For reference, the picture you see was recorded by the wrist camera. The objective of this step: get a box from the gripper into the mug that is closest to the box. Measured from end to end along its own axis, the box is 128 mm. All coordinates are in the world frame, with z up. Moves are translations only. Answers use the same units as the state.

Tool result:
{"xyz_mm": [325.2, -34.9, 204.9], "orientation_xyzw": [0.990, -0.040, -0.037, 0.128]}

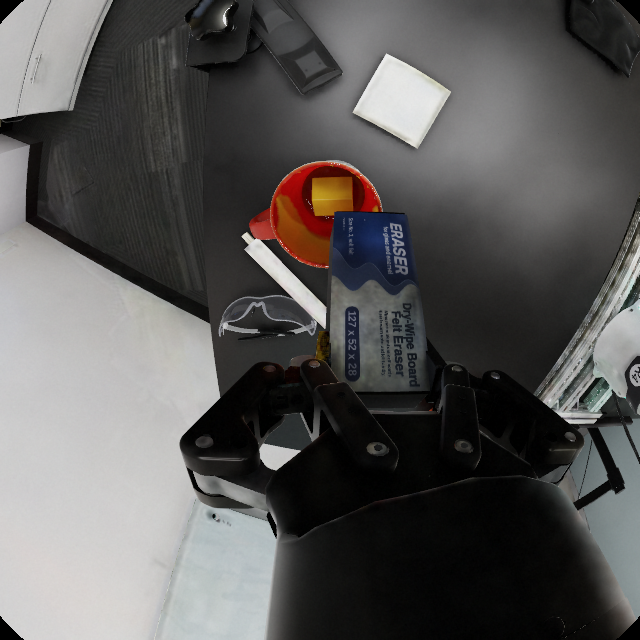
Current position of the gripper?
[325.2, -34.9, 204.9]
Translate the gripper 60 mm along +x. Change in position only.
[60.0, 0.0, 0.0]
